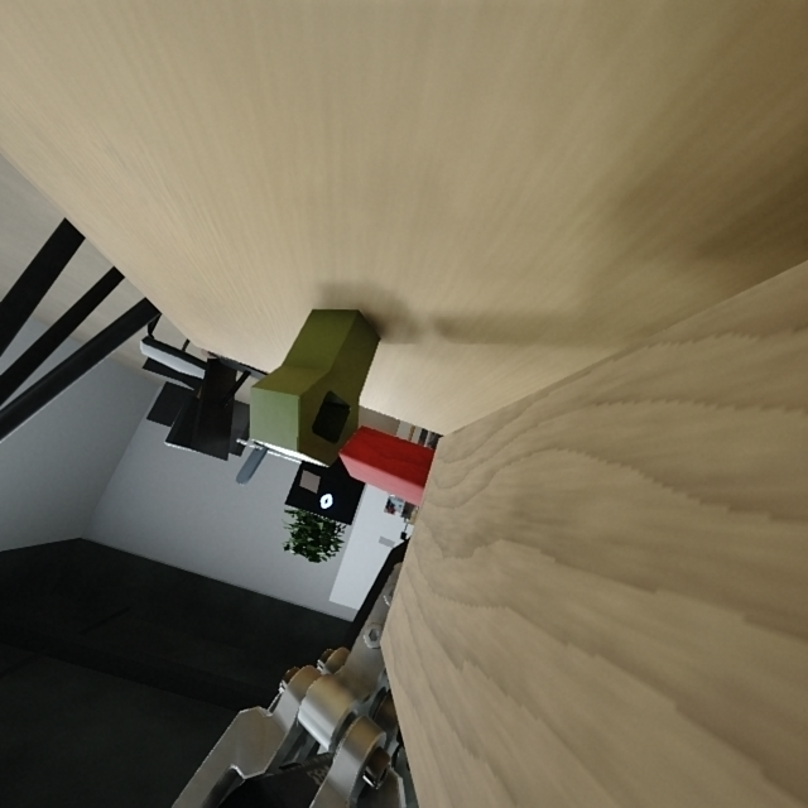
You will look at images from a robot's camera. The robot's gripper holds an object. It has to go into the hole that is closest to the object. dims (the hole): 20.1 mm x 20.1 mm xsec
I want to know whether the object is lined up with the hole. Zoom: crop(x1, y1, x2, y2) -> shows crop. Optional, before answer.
crop(290, 350, 500, 560)
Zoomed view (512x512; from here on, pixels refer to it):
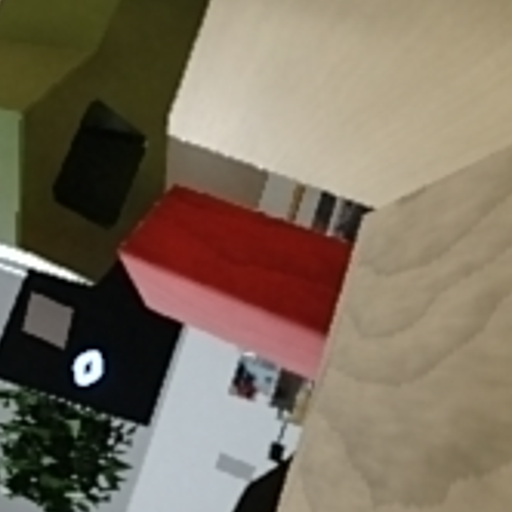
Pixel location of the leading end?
[158, 243]
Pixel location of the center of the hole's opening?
[102, 166]
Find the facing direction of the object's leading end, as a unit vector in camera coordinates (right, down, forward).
[-0.83, -0.23, 0.51]
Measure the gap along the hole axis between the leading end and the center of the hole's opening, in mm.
11.9
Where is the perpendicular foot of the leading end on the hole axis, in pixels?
[153, 177]
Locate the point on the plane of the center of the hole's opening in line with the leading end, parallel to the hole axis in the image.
[108, 230]
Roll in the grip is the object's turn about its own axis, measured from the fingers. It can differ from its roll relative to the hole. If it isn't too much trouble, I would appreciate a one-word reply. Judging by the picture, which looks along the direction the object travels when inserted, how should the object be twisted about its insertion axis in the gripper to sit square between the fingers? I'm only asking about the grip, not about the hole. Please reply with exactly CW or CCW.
CCW
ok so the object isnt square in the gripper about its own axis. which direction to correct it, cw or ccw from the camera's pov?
ccw
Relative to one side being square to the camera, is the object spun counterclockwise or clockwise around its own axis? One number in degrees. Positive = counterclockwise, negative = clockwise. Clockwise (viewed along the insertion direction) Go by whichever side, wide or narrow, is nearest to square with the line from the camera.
-28
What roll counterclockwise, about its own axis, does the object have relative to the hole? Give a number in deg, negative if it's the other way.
-22
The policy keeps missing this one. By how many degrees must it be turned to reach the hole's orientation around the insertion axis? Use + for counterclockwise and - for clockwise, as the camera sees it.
22°
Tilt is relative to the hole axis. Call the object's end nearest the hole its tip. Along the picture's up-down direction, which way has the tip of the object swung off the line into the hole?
Upward
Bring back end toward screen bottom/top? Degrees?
Toward screen top, 5°
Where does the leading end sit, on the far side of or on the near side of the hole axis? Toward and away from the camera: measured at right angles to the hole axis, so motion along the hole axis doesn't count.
far side
